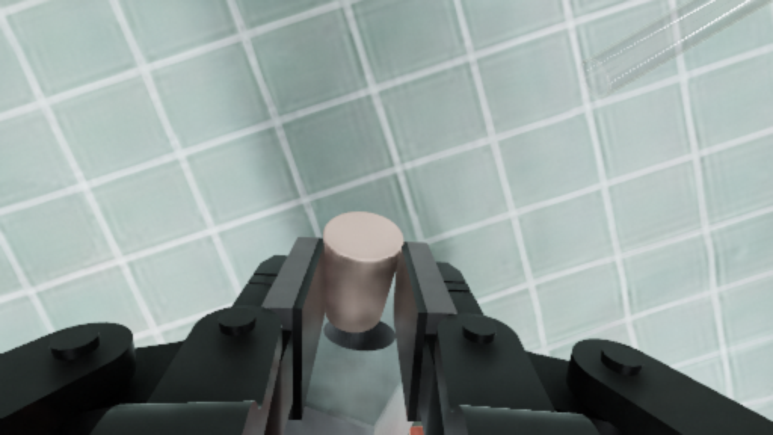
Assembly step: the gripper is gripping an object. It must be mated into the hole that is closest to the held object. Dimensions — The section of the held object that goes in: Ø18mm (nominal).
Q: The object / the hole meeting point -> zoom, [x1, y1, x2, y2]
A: [230, 205, 460, 435]
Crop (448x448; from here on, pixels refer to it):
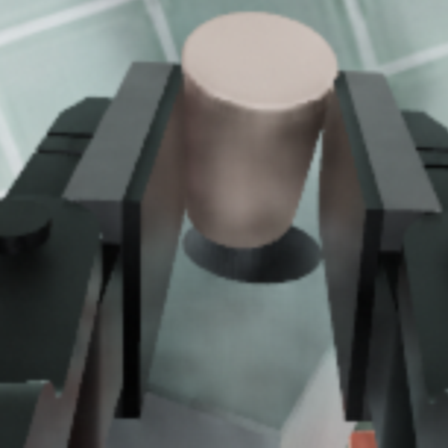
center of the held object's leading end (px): (240, 204)
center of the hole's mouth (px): (252, 246)
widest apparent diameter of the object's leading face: 113 px
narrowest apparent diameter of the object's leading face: 87 px
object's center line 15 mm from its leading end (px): (251, 127)
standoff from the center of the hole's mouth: 9.8 mm
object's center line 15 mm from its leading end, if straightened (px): (252, 103)
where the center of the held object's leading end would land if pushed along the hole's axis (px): (232, 267)

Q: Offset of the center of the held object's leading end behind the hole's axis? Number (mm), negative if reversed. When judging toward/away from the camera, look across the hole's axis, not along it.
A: -7.0

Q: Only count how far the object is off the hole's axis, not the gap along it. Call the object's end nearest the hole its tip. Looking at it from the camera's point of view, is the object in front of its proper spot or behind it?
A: front

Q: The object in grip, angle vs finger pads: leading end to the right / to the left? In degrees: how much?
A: left, 4 degrees

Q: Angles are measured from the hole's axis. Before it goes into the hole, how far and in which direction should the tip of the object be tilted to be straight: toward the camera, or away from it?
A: 24° toward the camera
